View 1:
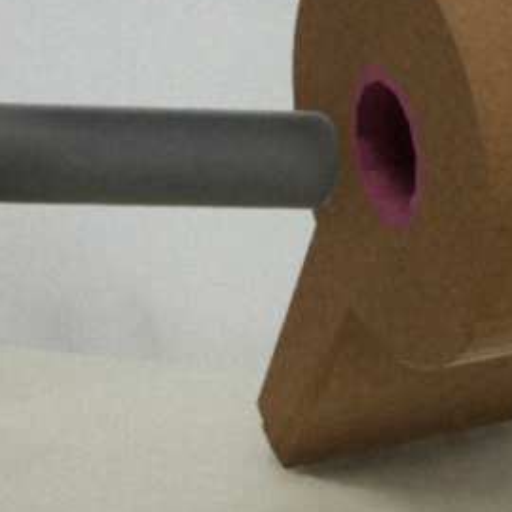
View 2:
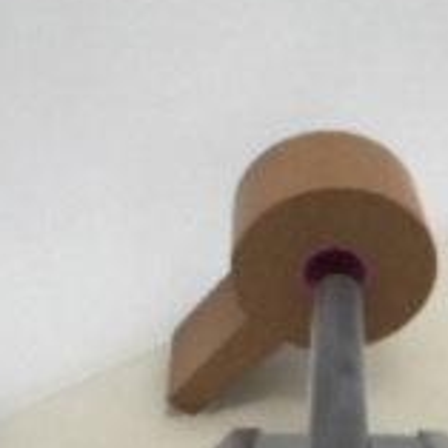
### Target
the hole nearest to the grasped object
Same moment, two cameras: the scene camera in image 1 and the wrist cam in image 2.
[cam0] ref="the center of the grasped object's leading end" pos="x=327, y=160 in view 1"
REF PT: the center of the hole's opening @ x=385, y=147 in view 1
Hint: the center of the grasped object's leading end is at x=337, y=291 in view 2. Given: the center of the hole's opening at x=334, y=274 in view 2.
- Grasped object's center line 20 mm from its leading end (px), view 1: x=158, y=156
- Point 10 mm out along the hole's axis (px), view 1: x=305, y=162
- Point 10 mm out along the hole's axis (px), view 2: x=337, y=297
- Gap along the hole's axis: 7.4 mm
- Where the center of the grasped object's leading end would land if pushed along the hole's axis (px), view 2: x=335, y=275
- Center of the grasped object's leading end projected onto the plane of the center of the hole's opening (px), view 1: x=386, y=149
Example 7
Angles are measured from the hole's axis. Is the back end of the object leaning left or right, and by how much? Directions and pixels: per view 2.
Left, 3°
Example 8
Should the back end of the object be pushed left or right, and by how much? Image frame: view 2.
Right, 3°
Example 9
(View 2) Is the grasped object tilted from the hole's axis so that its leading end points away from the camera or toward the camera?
Away
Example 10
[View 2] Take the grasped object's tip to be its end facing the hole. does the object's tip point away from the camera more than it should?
yes
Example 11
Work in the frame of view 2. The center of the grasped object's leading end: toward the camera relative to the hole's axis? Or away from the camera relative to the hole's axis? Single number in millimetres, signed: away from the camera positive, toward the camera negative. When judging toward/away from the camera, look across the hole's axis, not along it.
0.2
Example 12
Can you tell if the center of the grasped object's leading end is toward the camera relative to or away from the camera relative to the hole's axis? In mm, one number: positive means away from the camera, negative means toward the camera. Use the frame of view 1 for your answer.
-0.1
